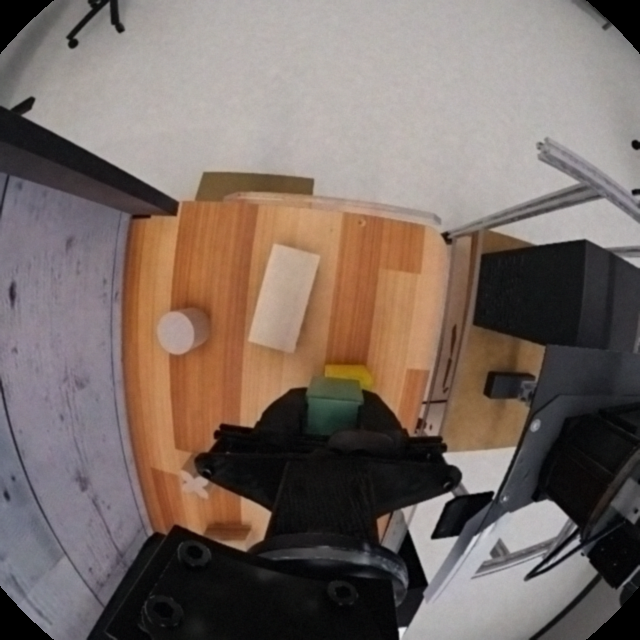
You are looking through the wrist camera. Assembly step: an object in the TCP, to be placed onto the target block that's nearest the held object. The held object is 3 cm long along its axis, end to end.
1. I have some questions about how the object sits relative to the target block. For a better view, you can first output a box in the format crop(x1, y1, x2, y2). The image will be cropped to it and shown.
crop(260, 330, 390, 460)
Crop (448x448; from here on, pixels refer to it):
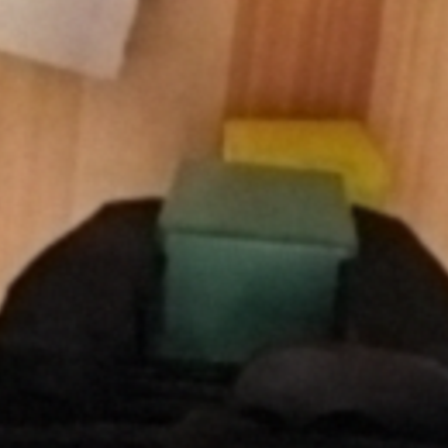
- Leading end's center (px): (252, 238)
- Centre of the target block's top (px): (306, 239)
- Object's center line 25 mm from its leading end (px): (248, 307)
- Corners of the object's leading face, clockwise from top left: (176, 152), (346, 169), (324, 318), (163, 302)
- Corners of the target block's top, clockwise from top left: (228, 165), (390, 165), (378, 307), (224, 308)
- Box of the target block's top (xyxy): [224, 165, 390, 308]
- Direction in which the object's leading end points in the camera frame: [0.07, -0.14, 0.99]
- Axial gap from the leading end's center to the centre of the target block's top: 10.2 mm
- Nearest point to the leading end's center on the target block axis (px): (312, 262)
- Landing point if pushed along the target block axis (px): (249, 216)
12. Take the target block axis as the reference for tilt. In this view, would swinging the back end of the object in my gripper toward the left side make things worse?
Yes
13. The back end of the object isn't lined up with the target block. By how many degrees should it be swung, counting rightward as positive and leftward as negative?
+5°
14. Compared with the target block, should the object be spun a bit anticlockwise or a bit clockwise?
anticlockwise
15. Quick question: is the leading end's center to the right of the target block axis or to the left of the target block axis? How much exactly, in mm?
Left, 9.1 mm
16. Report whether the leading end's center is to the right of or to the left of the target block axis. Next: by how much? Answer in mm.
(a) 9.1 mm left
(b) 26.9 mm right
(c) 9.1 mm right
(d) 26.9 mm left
a
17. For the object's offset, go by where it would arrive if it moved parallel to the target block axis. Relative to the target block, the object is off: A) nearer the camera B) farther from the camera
A
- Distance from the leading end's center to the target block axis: 11.3 mm
